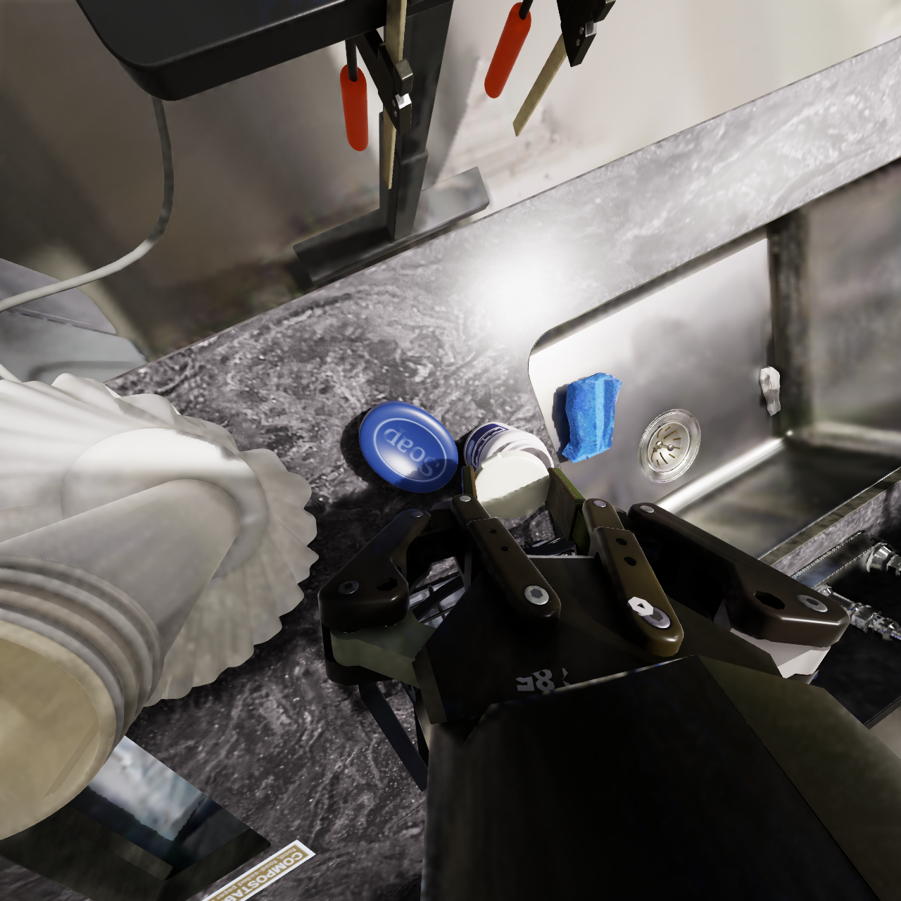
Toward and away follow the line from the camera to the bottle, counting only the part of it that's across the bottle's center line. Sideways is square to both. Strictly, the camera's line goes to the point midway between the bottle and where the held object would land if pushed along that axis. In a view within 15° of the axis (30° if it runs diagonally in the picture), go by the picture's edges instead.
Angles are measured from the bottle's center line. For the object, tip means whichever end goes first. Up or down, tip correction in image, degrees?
Down 22°
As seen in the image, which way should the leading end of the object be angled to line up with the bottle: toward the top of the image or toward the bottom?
bottom
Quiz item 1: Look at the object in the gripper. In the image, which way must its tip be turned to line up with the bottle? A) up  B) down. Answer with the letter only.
B
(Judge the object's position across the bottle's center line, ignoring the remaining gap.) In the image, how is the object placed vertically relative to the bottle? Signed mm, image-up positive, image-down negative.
-10.0 mm
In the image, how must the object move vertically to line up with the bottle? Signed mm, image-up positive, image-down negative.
+10.0 mm
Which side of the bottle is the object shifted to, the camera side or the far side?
The camera side, 13.9 mm.
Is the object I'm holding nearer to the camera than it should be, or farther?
It's nearer than it should be.
